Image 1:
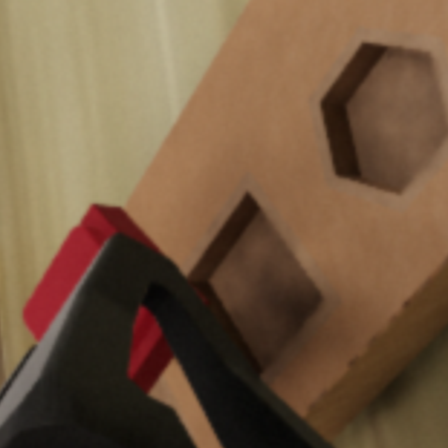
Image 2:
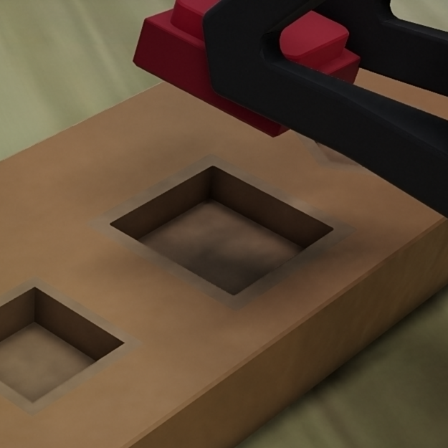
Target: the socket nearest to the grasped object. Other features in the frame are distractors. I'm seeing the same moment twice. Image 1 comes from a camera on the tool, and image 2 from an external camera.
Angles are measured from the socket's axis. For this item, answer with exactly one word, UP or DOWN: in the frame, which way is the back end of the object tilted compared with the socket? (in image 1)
UP
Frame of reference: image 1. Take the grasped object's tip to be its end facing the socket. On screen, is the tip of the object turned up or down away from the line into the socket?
down
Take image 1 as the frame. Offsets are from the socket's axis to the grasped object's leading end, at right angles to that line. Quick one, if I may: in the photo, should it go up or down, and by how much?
Up, 3.0 mm
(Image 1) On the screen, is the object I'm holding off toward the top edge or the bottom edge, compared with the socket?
bottom
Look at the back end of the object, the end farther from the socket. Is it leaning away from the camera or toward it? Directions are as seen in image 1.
Toward it
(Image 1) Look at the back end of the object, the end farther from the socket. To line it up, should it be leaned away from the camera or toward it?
Away
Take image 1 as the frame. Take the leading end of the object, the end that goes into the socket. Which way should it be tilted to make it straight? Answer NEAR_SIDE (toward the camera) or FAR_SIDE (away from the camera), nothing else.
NEAR_SIDE
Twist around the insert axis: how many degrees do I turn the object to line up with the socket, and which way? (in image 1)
9°, clockwise
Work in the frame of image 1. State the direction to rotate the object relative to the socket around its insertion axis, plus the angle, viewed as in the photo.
clockwise, 9°
